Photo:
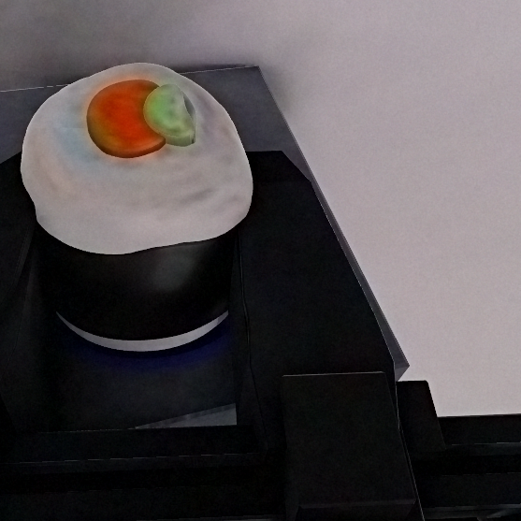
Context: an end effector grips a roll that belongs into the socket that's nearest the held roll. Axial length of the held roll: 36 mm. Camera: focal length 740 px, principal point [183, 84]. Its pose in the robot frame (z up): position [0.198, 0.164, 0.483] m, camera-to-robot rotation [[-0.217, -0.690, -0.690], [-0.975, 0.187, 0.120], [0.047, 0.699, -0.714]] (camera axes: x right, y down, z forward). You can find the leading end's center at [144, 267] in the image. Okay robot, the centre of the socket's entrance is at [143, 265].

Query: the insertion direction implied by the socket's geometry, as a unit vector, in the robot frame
[-0.94, 0.35, 0.00]

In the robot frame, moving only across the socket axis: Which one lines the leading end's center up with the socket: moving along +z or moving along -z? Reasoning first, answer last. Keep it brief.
Move right ≈ -0.3 mm, along [-0.34, -0.92, 0.17]
Move farther from the camera ≈ 2.0 mm, along [-0.06, -0.16, -0.99]
z: -0.3 × 0.17 + 2.0 × -0.99 = -2.0 mm
=> -z

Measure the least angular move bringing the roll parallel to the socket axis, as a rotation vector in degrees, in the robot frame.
[-1, -2, -7]

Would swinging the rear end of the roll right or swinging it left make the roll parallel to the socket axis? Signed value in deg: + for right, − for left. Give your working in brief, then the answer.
Leading end at [144, 267]
30 mm back along its center line: [138, 150]
If it were straight, that would be at [165, 156]
The difference has a component of 27.1 px left
At about 6.82 px/mm, that's 27.1 / 6.82 = 4.0 mm
Its rear end leans asin(4.0 / 30) = 8° that way, so its leading end points right
=> +8

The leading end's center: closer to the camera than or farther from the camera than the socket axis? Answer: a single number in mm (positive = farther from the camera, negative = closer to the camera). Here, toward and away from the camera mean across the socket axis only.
-2.0

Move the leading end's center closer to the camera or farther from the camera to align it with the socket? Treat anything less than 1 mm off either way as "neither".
Farther

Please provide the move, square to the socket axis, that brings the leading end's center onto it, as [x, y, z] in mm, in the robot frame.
[0.0, 0.0, -2.0]

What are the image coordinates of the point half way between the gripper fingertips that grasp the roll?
[138, 201]

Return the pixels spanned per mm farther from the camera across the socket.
4.9

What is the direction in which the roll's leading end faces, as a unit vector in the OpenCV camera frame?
[-0.01, 0.74, 0.67]

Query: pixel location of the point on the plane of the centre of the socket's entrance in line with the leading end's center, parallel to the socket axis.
[143, 275]
